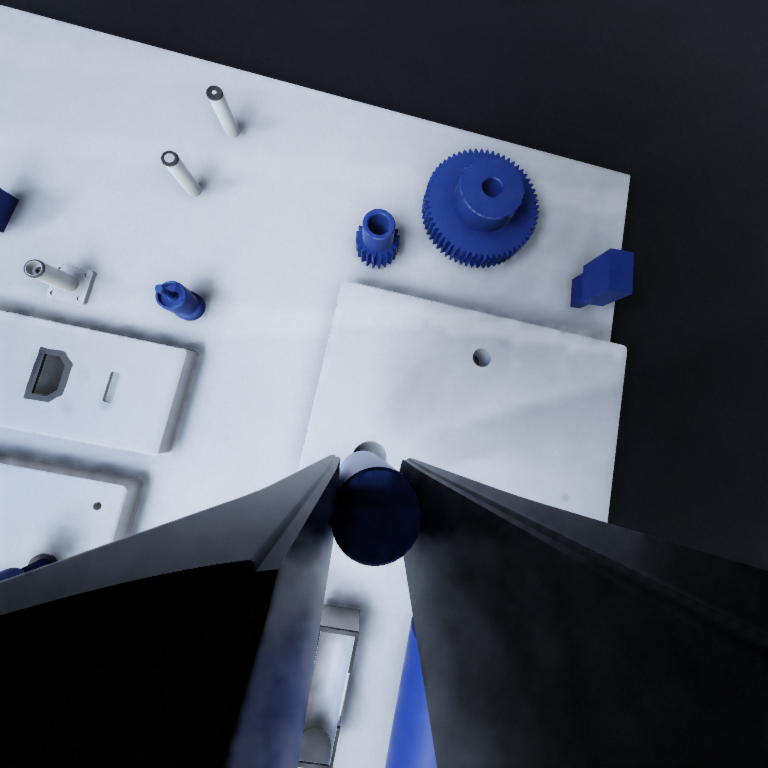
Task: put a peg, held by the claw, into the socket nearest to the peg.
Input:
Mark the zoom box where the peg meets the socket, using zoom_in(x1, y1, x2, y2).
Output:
zoom_in(280, 410, 460, 590)
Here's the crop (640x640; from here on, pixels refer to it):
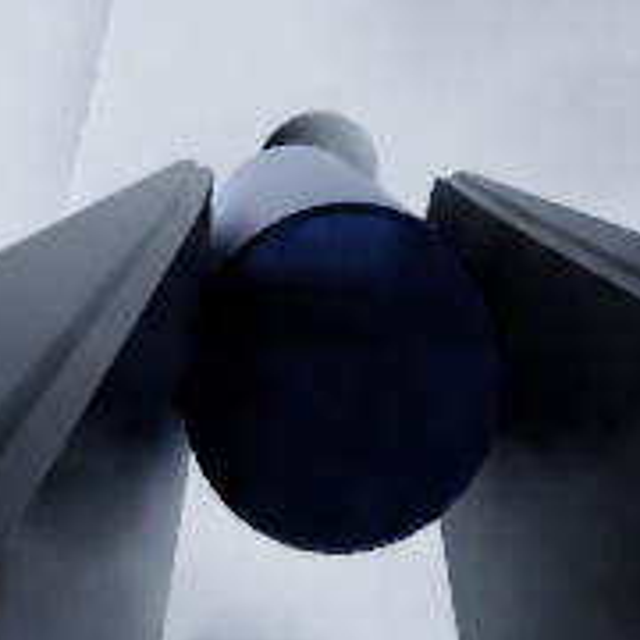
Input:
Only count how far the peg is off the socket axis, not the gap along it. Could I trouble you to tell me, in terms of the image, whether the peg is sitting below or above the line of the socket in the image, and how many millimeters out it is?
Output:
Above, 1 mm
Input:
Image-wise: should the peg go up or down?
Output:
Down
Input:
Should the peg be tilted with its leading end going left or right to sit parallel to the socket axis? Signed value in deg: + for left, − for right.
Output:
-3
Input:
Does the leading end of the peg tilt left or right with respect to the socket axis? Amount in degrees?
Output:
Left, 3 degrees
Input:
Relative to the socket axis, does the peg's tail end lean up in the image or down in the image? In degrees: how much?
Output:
Up, 5 degrees
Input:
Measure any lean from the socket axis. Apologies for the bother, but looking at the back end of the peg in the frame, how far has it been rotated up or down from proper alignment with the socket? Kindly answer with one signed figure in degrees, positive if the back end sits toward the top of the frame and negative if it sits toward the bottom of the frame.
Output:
+5°
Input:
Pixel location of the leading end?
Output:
(291, 228)
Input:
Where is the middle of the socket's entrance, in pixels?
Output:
(320, 176)
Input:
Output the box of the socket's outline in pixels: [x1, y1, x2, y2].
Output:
[255, 110, 385, 243]
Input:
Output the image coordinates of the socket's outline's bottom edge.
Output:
(320, 243)
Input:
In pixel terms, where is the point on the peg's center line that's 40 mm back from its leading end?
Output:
(330, 329)
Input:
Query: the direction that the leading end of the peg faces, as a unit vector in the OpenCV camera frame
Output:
[-0.13, 0.18, 0.97]
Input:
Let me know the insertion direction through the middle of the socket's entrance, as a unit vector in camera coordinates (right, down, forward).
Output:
[-0.08, 0.09, 0.99]
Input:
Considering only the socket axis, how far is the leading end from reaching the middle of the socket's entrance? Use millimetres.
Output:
Unclear from nearly end-on: probably 29 to 43 mm. A side view would settle it.
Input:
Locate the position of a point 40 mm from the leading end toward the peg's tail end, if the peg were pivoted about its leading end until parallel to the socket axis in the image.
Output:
(288, 399)
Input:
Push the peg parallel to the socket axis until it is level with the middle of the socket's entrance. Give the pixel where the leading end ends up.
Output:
(292, 171)
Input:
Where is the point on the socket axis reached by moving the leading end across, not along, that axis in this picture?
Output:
(328, 236)
